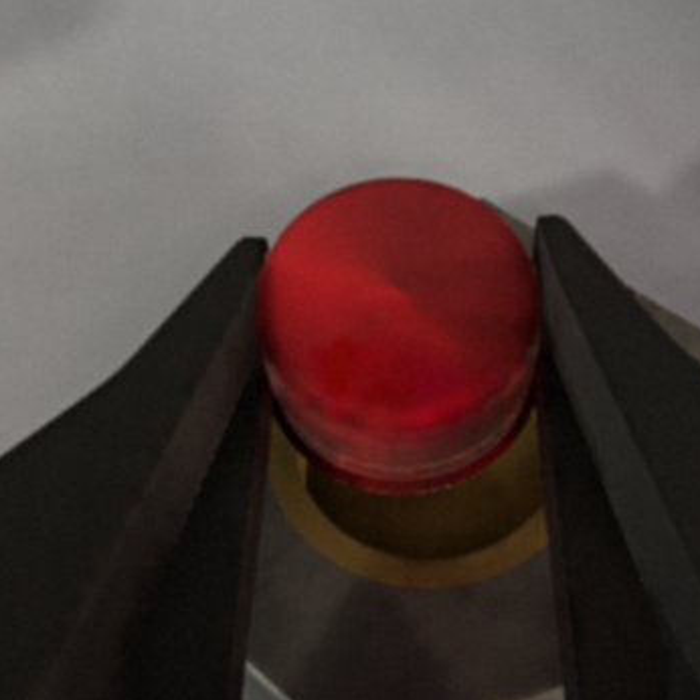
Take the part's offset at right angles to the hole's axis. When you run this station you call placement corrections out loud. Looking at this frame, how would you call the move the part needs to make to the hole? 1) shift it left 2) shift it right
2

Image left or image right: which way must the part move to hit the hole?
Image right

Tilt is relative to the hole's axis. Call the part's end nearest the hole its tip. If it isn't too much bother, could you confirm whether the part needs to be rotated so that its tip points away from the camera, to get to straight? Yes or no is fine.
No

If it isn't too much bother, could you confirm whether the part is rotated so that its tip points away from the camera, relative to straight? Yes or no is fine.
Yes

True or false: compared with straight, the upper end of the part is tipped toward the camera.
True
